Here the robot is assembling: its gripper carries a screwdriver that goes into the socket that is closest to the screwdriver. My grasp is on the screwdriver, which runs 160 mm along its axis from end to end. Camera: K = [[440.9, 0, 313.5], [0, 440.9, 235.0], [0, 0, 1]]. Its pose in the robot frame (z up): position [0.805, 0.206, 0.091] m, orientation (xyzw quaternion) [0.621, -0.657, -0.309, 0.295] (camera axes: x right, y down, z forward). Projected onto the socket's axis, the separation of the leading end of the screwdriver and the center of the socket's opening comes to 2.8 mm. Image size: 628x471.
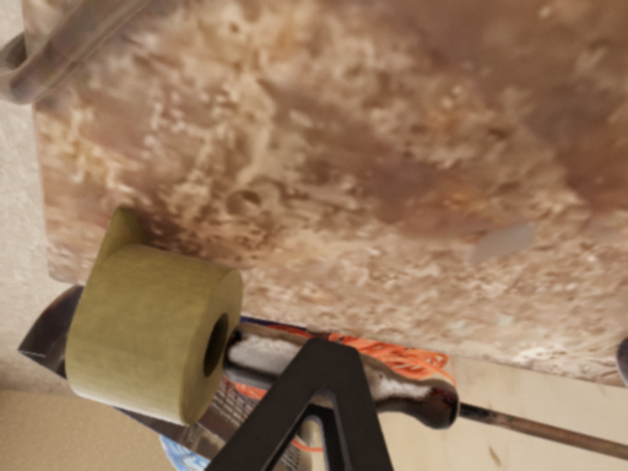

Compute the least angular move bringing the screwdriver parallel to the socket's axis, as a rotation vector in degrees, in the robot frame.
[-1, 0, 1]

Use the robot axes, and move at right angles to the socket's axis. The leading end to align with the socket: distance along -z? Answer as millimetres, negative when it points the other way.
-0.5

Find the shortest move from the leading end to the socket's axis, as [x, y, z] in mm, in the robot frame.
[1.5, -0.1, 0.5]

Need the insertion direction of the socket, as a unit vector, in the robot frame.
[0.12, 0.96, -0.24]

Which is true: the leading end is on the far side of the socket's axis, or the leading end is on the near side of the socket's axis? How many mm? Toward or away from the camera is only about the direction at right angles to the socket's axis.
Far side, 1.6 mm

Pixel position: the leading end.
(226, 347)

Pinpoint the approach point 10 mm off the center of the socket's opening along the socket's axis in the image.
(248, 352)

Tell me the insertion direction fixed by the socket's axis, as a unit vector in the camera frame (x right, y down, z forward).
[-0.97, -0.22, 0.10]

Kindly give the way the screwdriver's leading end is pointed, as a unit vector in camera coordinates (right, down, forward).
[-0.97, -0.23, 0.08]

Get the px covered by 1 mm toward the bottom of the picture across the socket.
3.5

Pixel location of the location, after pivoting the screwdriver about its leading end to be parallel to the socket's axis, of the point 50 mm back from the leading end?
(390, 390)

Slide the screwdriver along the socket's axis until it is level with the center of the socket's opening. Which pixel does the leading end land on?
(218, 344)
